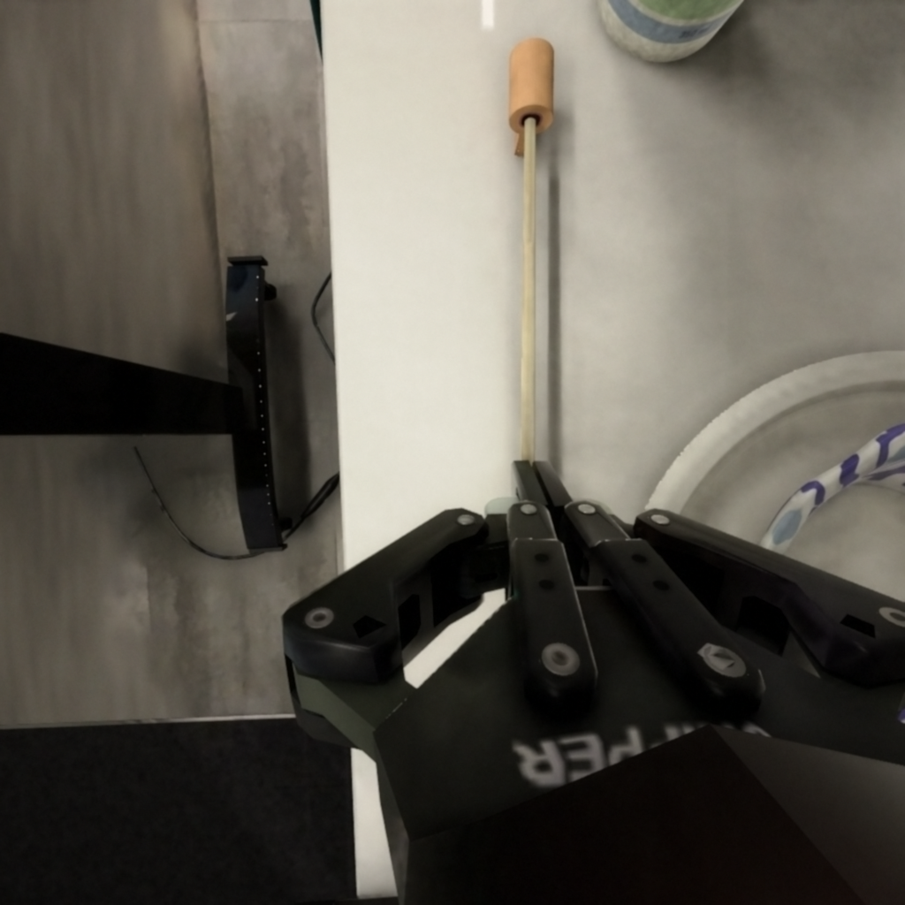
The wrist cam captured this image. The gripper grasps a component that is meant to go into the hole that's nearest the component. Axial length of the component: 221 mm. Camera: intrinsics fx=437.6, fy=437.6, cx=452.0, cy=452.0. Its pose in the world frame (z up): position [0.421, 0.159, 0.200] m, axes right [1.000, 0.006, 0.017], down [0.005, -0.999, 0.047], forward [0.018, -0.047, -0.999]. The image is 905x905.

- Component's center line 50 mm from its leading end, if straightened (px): (528, 253)
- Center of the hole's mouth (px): (530, 120)

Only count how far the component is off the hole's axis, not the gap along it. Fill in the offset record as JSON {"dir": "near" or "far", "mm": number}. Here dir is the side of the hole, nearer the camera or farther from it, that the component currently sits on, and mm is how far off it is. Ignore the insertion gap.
{"dir": "near", "mm": 3.4}

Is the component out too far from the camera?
No
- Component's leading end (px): (530, 120)

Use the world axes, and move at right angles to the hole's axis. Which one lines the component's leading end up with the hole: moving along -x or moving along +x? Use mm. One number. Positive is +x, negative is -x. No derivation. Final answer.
0.8

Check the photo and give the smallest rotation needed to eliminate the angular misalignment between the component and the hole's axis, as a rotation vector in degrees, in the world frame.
[2, 0, 0]
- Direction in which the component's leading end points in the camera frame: [0.00, -1.00, -0.02]
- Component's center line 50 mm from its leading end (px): (529, 251)
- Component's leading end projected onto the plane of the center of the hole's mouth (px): (530, 114)

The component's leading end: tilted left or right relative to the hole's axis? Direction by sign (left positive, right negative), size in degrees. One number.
0.4

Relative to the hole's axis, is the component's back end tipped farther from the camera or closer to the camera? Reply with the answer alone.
Closer

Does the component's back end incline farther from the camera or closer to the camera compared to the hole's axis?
Closer
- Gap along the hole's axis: 2.2 mm

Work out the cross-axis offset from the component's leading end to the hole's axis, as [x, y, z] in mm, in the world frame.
[0.8, 0.0, -3.3]
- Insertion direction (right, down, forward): [0.01, -1.00, -0.05]
